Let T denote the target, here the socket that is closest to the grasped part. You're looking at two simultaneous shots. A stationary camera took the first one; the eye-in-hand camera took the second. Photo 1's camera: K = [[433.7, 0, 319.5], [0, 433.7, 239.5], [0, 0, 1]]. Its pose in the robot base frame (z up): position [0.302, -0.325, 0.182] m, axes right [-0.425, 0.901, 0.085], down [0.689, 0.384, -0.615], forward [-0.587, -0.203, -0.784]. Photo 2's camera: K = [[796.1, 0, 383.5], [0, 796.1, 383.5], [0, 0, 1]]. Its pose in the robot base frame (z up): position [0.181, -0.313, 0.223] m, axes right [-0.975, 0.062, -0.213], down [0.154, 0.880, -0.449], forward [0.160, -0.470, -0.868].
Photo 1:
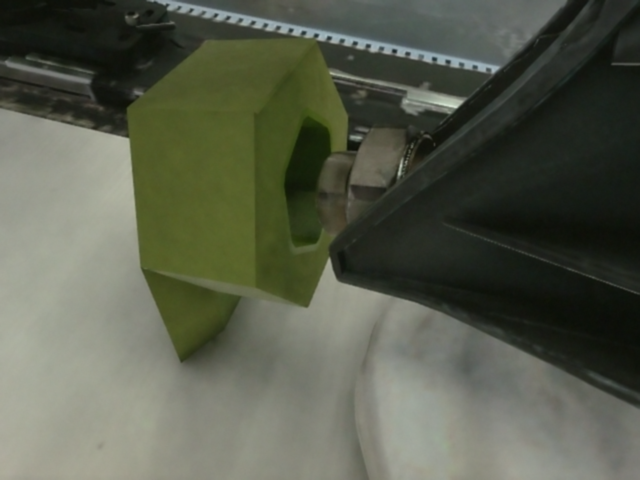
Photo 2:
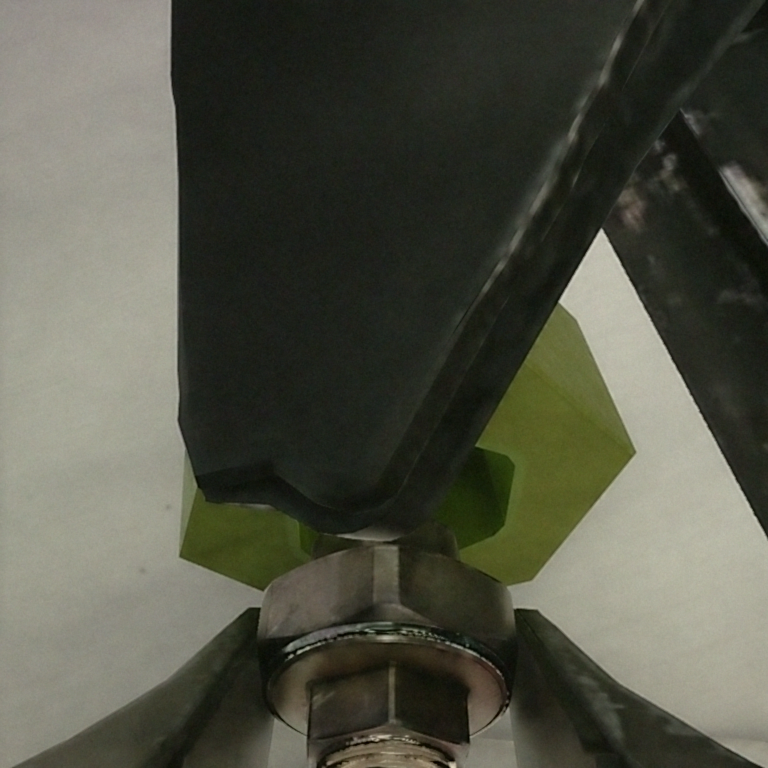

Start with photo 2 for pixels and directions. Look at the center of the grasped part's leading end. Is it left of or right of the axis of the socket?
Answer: Left
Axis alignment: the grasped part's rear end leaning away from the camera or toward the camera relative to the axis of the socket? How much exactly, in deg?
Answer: Toward, 5 degrees
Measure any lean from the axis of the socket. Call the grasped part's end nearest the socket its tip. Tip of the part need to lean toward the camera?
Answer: Yes
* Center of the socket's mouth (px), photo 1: (312, 184)
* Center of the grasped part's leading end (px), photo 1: (333, 192)
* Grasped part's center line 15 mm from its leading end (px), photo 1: (377, 196)
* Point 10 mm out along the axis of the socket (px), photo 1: (340, 187)
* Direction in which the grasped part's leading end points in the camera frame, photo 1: [-0.88, -0.14, 0.46]
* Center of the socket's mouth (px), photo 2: (404, 508)
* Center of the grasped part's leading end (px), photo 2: (387, 550)
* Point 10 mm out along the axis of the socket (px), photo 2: (412, 553)
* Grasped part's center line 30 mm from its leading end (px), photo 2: (386, 710)
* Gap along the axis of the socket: 8.9 mm
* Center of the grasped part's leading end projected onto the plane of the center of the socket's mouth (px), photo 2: (381, 509)
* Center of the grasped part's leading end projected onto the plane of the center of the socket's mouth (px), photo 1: (307, 189)
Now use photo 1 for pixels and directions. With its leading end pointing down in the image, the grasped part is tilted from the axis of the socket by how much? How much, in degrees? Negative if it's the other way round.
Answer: 0
